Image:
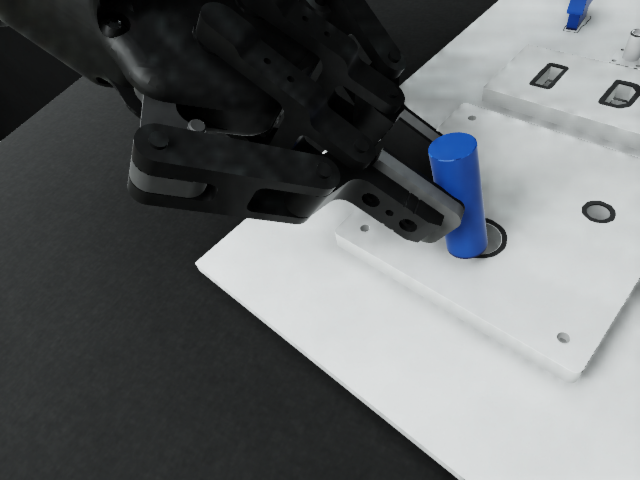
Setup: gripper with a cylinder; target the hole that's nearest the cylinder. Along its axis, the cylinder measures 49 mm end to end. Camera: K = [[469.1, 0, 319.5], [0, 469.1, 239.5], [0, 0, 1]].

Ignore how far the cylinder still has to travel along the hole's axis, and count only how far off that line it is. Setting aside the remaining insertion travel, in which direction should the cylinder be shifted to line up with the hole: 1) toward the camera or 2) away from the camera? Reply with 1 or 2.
2
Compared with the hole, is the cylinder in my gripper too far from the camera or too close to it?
It's too close to the camera.
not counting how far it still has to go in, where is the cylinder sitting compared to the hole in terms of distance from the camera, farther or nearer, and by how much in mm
nearer, 7.3 mm
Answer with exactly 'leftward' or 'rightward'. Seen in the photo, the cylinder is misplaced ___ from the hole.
leftward
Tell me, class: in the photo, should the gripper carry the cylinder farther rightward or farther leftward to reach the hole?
It should carry it farther rightward.
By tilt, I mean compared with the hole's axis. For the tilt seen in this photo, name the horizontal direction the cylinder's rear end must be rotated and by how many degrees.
Right, 10°
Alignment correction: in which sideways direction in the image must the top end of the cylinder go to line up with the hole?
Right
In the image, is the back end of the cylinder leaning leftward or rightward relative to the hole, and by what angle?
Leftward, 10°
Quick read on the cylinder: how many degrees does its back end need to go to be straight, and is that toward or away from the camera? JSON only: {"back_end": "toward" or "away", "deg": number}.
{"back_end": "toward", "deg": 4}
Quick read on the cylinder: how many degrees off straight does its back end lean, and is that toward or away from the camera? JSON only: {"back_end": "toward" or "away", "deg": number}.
{"back_end": "away", "deg": 4}
